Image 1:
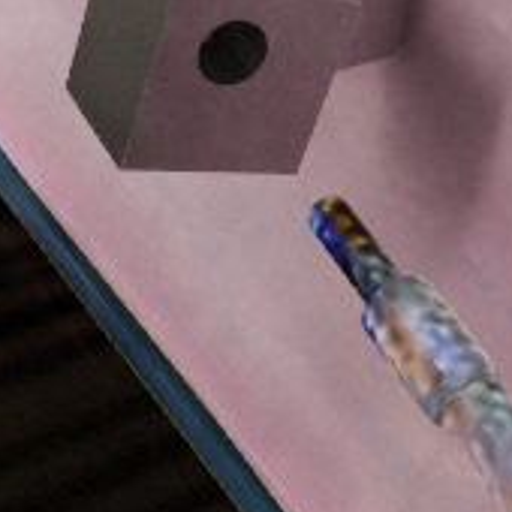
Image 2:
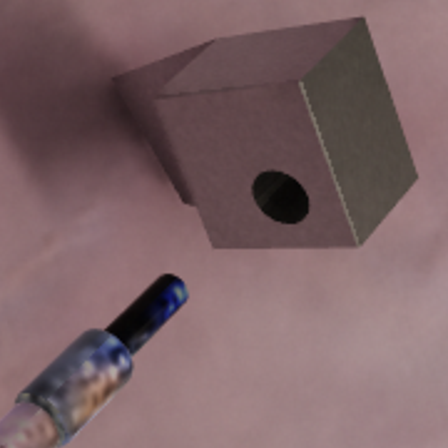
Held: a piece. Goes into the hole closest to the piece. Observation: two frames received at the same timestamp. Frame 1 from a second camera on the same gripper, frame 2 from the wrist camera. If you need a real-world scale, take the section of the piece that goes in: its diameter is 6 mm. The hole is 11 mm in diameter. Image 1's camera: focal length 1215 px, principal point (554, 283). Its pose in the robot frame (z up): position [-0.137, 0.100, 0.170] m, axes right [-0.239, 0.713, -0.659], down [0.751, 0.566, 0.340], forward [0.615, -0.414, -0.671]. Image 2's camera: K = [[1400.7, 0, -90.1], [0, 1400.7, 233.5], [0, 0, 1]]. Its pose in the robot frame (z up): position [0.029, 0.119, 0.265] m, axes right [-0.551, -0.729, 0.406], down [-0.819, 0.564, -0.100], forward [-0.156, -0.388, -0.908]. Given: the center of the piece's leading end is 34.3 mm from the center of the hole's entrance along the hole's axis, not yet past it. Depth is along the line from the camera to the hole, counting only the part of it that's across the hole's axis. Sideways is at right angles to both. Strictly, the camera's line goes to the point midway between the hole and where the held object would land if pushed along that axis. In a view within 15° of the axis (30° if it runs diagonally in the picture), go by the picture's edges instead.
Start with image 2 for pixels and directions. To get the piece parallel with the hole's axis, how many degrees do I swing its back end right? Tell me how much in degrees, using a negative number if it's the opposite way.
+1

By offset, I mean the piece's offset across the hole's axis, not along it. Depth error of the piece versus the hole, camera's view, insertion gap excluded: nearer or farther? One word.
nearer

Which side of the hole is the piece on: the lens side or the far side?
the lens side

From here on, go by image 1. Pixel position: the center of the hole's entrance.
(233, 53)

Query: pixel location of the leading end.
(324, 210)

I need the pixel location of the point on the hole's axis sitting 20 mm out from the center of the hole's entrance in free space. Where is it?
(293, 127)

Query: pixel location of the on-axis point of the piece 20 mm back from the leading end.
(397, 306)

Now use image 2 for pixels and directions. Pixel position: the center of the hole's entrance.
(280, 197)

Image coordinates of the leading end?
(175, 286)

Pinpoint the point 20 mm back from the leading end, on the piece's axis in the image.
(105, 356)

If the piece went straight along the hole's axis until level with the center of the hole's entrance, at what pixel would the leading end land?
(278, 177)

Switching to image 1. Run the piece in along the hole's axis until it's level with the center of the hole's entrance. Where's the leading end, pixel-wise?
(219, 75)
